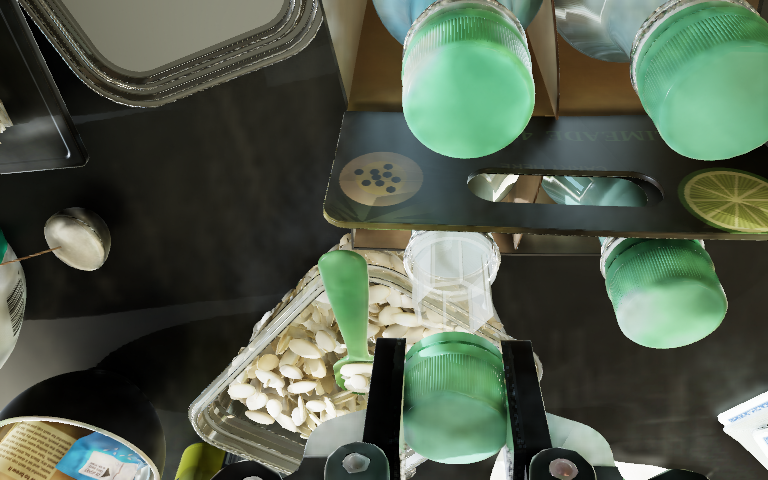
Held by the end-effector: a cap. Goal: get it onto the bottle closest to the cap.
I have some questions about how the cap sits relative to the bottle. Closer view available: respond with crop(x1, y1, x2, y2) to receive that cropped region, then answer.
crop(330, 220, 570, 460)
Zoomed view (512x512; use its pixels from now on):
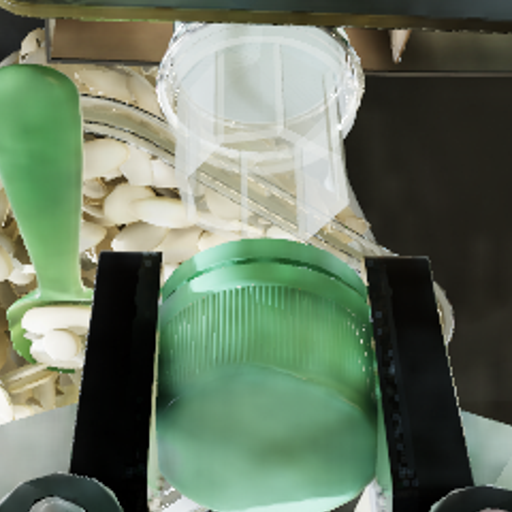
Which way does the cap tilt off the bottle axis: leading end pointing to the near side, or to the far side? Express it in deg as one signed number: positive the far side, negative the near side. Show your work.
Leading end at [264, 314]
10 mm back along its center line: [265, 383]
If it were straight, that would be at [266, 389]
The difference has a component of 4.8 px to the near side
At about 5.46 px/mm, that's 4.8 / 5.46 = 0.9 mm
Its tail end leans asin(0.9 / 10) = 5° that way, so its leading end points to the far side
Final answer: +5
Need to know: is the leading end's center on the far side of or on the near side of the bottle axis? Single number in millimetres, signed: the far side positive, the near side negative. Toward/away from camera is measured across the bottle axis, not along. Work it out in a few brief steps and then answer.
Leading end at [264, 314], bottle at [262, 189]
Gap along the axis ≈ 12.8 mm
Pushed straight on, it lands at [262, 229]
Its miss has a component of 40.3 px to the far side
Scale that way ≈ 5.66 px/mm
Offset = 40.3 / 5.66 = 7.1 mm
Final answer: +7.1
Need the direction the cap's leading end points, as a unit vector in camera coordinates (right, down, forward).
[0.07, -0.59, 0.81]
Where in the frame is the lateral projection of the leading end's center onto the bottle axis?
[264, 274]
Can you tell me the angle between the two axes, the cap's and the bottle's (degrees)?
5°
